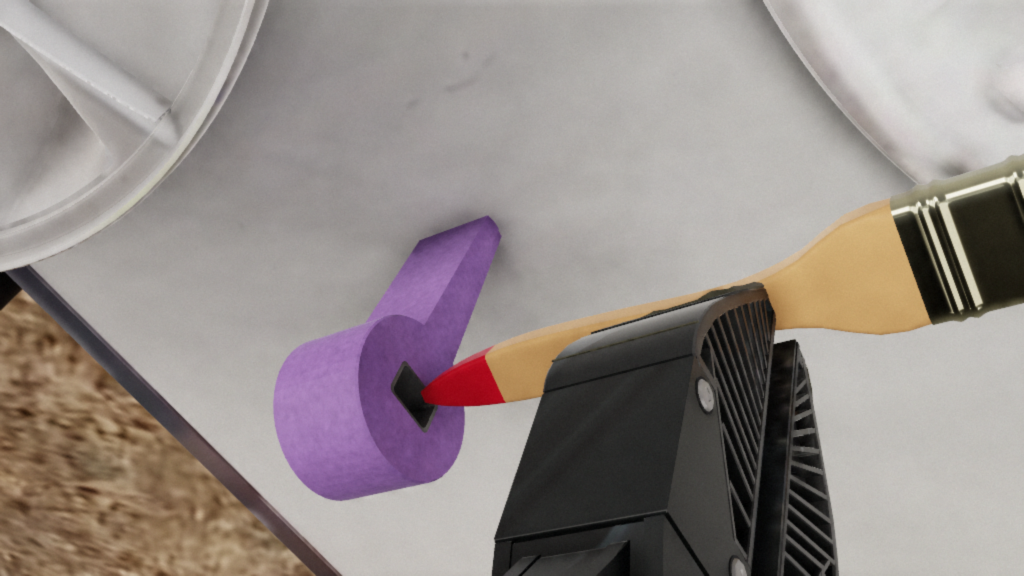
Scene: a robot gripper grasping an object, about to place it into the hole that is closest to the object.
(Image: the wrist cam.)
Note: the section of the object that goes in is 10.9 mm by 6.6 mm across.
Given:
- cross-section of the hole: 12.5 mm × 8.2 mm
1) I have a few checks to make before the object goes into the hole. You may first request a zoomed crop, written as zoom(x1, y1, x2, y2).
zoom(390, 290, 610, 510)
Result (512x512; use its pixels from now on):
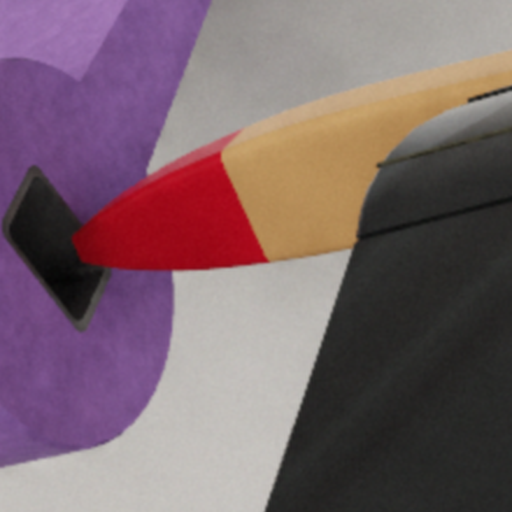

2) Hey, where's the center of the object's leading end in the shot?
(86, 241)

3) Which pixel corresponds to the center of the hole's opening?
(57, 248)

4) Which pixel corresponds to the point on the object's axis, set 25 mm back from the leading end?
(305, 182)

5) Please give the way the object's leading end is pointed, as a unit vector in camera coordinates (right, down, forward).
[-0.83, 0.27, 0.49]

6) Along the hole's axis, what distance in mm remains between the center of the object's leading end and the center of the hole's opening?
0.2 mm

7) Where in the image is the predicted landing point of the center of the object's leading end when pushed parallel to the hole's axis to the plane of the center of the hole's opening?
(83, 242)

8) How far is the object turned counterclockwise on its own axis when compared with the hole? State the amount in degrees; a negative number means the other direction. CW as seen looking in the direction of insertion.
-17

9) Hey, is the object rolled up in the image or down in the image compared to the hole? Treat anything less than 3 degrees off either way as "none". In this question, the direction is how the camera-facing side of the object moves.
Up

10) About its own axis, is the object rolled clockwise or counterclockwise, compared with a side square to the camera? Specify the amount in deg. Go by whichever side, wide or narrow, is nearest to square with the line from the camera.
Counterclockwise, 18 degrees

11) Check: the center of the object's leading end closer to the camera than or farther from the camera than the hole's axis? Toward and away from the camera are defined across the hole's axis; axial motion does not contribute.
Farther

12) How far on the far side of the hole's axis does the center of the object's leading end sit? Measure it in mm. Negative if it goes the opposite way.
4.2

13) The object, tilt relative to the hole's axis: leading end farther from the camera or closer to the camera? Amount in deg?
0 degrees

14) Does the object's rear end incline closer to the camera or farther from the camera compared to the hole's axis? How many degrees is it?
0 degrees

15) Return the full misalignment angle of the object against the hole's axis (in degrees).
0 degrees
